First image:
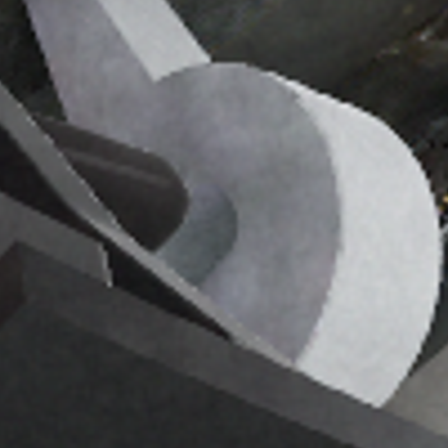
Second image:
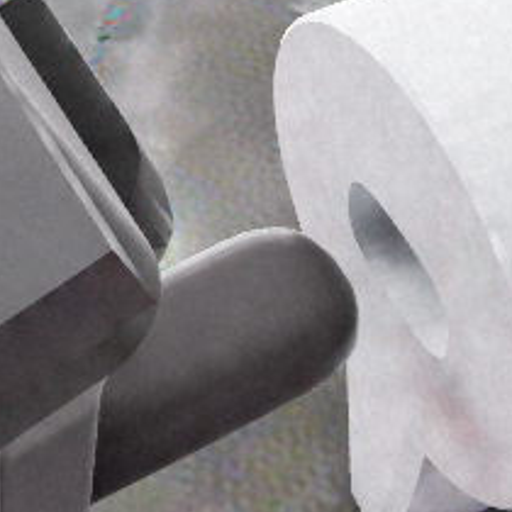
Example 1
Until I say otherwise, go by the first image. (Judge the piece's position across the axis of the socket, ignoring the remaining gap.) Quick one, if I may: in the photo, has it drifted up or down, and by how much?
Up, 2.8 mm
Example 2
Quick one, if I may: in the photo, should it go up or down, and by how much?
Down, 2.8 mm
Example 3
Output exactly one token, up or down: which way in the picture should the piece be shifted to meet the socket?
down
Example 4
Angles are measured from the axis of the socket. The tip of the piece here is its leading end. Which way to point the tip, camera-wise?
Away from the camera.
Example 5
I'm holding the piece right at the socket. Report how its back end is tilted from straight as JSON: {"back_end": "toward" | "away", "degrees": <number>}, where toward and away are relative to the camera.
{"back_end": "away", "degrees": 4}
